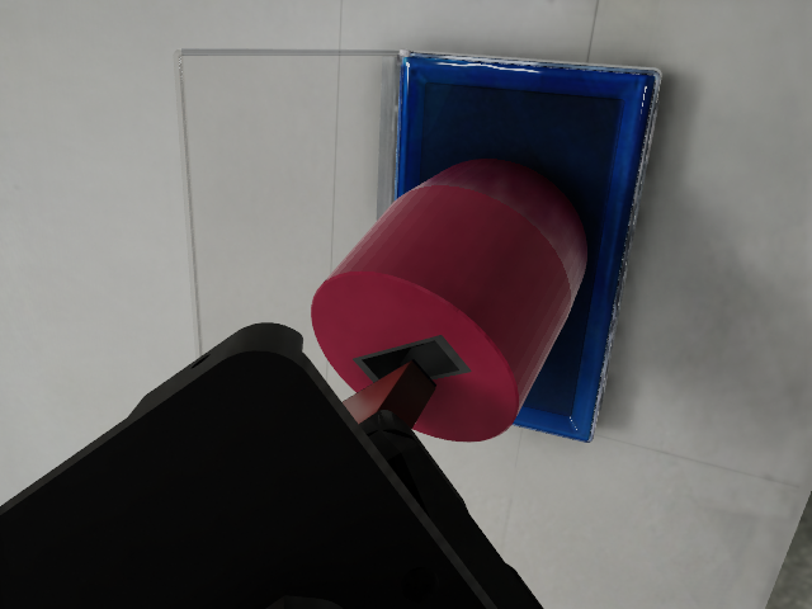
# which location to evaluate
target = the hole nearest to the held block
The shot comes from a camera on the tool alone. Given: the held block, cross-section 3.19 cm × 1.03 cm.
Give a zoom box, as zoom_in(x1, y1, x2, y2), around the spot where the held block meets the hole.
zoom_in(290, 290, 500, 500)
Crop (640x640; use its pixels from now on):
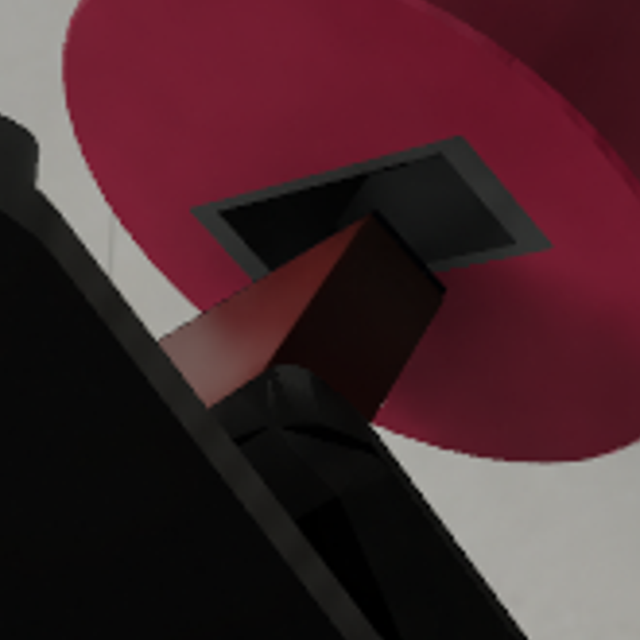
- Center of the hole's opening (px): x=359, y=227
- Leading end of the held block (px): x=297, y=314
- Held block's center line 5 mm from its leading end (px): x=274, y=347
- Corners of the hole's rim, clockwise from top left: x=216, y=211, x=441, y=152, x=518, y=244, x=288, y=291
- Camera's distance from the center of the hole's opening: 19.3 cm
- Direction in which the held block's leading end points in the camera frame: [0.38, -0.49, 0.79]
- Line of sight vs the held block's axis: 45 deg
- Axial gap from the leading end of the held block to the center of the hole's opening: 6.9 mm
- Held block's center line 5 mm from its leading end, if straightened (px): x=269, y=354
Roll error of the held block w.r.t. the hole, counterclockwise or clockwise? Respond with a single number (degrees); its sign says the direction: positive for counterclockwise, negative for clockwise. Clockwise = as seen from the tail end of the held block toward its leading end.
7
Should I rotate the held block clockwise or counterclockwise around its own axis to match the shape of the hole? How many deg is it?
7 deg clockwise
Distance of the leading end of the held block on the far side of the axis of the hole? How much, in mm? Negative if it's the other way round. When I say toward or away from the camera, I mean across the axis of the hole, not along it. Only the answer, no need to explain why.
7.5
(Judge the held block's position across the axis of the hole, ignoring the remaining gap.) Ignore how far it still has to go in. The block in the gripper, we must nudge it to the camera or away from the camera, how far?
To the camera, 7.5 mm.
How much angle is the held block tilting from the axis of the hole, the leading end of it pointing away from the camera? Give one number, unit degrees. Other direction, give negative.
16
